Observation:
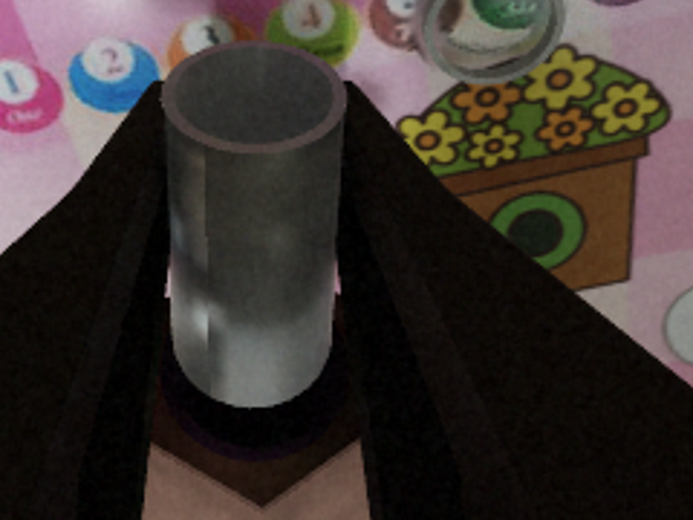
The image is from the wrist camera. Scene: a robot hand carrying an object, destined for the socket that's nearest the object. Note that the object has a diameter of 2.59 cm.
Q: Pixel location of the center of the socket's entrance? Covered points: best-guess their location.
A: (254, 361)
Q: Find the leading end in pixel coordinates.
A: (251, 329)
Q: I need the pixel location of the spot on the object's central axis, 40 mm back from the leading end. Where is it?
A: (253, 131)
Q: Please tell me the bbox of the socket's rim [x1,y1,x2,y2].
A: [172, 290, 337, 447]
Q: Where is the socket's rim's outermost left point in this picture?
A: (172, 361)
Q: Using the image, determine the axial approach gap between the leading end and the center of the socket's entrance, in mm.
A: 3 mm
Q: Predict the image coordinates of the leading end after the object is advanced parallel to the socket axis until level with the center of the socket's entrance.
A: (251, 343)
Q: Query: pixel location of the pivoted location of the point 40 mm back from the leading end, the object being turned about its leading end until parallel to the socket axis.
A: (249, 134)
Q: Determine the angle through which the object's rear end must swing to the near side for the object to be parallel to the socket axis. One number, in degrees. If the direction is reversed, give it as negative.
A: 1
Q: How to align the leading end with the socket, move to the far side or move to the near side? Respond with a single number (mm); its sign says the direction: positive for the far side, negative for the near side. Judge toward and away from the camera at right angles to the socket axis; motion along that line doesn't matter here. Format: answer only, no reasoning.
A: -3
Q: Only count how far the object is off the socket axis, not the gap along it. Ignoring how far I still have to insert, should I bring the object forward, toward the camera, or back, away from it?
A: I should bring it forward.
